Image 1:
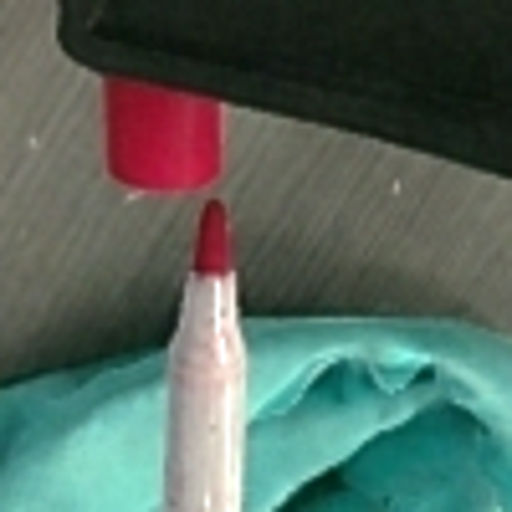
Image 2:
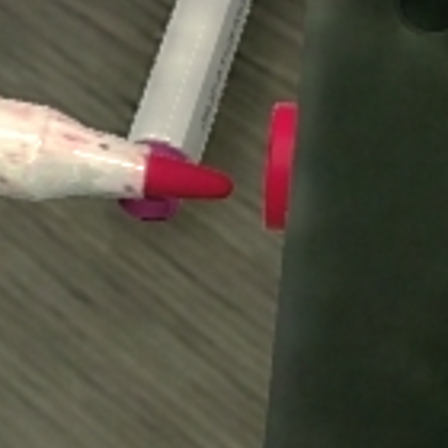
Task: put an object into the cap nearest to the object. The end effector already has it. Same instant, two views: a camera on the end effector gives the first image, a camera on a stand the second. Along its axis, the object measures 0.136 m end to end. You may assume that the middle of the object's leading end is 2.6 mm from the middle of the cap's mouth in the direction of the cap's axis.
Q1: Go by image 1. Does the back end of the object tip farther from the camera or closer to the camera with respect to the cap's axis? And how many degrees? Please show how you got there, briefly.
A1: Leading end at (214, 198)
30 mm back along its center line: (203, 474)
If it were straight, that would be at (204, 460)
The difference has a component of 14.8 px closer to the camera
At about 5.12 px/mm, that's 14.8 / 5.12 = 2.9 mm
Its back end leans asin(2.9 / 30) = 6° that way, so its leading end points farther from the camera
Answer: closer, 6°
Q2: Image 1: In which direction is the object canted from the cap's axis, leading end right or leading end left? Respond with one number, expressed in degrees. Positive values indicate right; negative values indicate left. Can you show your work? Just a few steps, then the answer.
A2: Leading end at (214, 198)
30 mm back along its center line: (203, 474)
If it were straight, that would be at (204, 460)
The difference has a component of 2.0 px left
At about 9.17 px/mm, that's 2.0 / 9.17 = 0.2 mm
Its back end leans asin(0.2 / 30) = 0° that way
Answer: 0
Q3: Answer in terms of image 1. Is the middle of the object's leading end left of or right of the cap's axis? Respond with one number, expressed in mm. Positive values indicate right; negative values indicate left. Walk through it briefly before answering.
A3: Leading end at (214, 198), cap at (163, 172)
Gap along the axis ≈ 2.6 mm
Pushed straight in, it lands at (215, 172)
Its miss has a component of 51.8 px right
Scale that way ≈ 10.65 px/mm
Offset = 51.8 / 10.65 = 4.9 mm
Answer: 4.9
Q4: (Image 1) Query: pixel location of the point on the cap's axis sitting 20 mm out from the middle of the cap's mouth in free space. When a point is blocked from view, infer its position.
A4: (161, 360)
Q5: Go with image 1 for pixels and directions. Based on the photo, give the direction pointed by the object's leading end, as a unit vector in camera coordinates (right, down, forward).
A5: [0.05, -0.87, -0.49]
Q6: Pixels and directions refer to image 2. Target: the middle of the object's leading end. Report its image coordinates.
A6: (232, 189)
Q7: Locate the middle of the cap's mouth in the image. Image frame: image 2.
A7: (269, 166)
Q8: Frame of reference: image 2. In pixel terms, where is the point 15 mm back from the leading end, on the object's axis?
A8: (53, 156)
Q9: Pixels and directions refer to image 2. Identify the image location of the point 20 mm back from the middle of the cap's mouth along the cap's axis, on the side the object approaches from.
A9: (33, 146)
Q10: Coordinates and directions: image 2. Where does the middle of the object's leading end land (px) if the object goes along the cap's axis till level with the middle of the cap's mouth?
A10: (265, 191)
